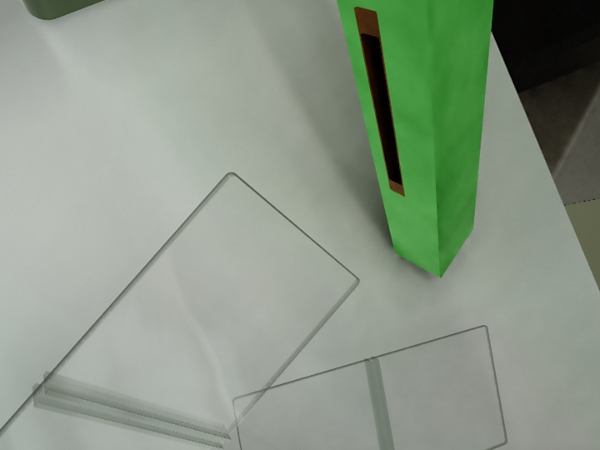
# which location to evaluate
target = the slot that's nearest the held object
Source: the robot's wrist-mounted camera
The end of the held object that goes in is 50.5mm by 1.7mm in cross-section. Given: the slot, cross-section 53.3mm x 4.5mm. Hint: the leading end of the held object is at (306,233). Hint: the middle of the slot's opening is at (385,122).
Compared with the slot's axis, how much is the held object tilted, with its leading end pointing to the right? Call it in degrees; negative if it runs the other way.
3
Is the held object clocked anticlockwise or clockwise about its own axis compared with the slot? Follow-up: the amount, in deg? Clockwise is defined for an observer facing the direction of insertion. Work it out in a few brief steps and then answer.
Across its leading end, its midline runs from (231,170) to (360,279)
Matched to the slot, that would run from (252,188) to (341,263)
So it's rolled about 18° anticlockwise
So: anticlockwise, 18°
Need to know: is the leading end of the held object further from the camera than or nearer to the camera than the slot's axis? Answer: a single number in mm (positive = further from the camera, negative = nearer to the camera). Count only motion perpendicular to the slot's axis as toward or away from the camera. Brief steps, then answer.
Leading end at (306,233), slot at (385,122)
Gap along the axis ≈ 35.2 mm
Pushed straight in, it lands at (392,124)
Its miss has a component of 2.9 px nearer to the camera
Scale that way ≈ 2.1 px/mm
Offset = 2.9 / 2.1 = 1.4 mm
So: -1.4
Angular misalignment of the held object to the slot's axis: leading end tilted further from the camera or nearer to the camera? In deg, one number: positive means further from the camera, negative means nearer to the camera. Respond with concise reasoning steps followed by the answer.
If it were straight, the held object would be seen about 76° from end-on
It's seen about 91° from end-on
Its tail end leans 91 - 76 = 15° further from the camera, so its leading end points nearer to the camera
So: -15
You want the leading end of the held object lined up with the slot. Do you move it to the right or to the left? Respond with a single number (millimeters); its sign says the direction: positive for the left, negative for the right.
1.7
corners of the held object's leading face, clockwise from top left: (230,168), (358,278), (362,281), (233,171)
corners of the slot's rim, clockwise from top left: (360,33), (378,38), (401,185), (389,179)
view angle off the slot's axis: 60°
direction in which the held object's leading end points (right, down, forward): [0.66, -0.75, 0.03]
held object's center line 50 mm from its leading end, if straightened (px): (152,430)
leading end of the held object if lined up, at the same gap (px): (299,230)
